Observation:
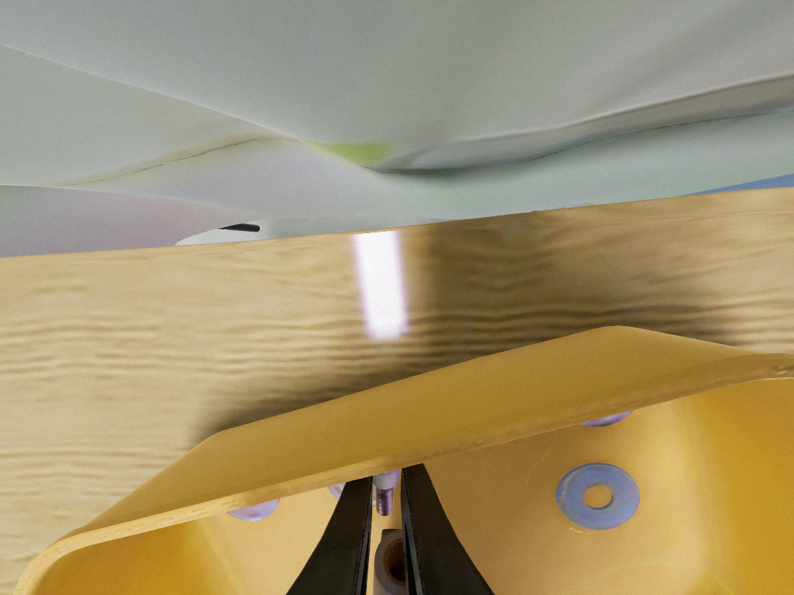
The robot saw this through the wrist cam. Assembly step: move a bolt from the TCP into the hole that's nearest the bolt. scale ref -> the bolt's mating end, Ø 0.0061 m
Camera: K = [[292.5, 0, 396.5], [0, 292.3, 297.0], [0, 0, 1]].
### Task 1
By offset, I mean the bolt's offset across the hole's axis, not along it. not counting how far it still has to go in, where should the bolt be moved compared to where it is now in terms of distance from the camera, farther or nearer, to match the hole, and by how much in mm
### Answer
nearer, 9 mm
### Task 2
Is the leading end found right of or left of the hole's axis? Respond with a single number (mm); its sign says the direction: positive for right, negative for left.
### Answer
-8
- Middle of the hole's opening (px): (403, 560)
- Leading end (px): (384, 507)
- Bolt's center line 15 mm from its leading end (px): (385, 478)
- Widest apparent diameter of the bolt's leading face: 19 px
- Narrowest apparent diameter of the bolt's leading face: 17 px
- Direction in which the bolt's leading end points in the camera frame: [-0.03, 0.93, 0.38]
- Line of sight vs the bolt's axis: 32.0°
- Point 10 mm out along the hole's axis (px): (404, 542)
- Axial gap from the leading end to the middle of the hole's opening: 12 mm
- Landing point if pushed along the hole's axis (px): (383, 530)
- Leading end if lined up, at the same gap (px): (405, 537)
